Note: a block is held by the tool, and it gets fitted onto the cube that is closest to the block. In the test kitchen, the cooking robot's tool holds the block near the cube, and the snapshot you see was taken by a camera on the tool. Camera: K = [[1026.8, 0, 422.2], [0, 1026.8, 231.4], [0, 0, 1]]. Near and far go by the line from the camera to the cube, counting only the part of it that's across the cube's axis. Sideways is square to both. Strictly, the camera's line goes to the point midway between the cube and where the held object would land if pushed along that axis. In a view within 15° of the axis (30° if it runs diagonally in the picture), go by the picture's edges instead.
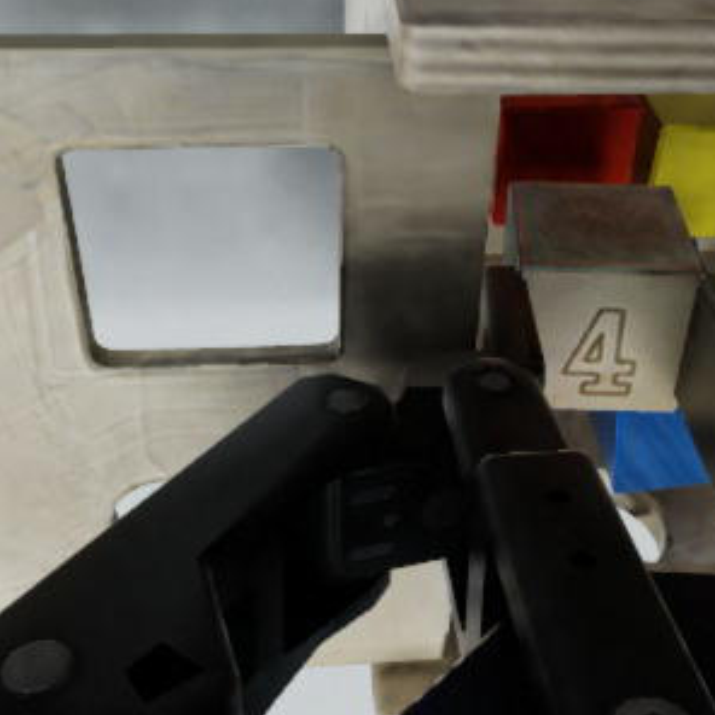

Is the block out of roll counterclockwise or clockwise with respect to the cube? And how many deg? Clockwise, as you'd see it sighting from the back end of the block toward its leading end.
0°
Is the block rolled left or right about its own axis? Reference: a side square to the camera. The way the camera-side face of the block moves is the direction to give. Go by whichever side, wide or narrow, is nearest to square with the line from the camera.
right
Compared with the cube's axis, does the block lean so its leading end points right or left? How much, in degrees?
right, 5°
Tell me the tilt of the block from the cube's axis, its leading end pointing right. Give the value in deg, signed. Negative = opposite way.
+5
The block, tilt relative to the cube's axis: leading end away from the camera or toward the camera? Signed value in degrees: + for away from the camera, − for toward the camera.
+5
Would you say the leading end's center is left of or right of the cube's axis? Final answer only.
left
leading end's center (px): x=581, y=249
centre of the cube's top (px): x=566, y=168
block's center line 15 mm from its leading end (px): x=592, y=297
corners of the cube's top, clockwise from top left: x=501, y=108, x=644, y=104, x=624, y=223, x=492, y=228
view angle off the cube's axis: 34°
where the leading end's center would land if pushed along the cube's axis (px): x=552, y=174
